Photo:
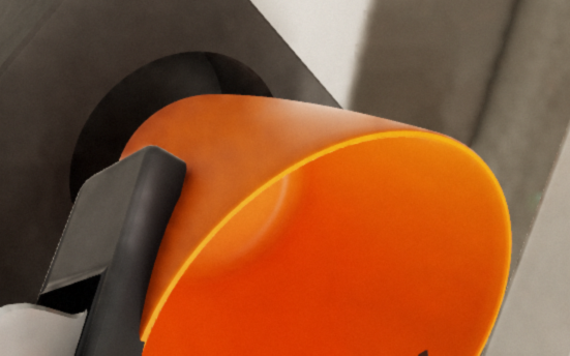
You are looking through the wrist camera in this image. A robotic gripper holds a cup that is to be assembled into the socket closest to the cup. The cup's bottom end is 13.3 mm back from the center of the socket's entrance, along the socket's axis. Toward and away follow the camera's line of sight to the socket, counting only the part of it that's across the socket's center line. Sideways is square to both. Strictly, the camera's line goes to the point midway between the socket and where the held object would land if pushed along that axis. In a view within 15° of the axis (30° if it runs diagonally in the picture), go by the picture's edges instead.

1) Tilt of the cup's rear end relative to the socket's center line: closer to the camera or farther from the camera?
closer
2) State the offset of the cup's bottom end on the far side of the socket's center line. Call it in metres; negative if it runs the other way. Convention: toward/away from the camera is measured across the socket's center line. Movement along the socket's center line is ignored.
-0.0032
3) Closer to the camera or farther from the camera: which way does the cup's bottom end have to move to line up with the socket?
farther
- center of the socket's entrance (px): (190, 163)
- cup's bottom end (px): (204, 176)
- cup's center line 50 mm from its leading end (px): (281, 261)
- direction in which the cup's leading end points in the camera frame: [-0.52, -0.33, 0.79]
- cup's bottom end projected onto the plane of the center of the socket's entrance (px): (183, 160)
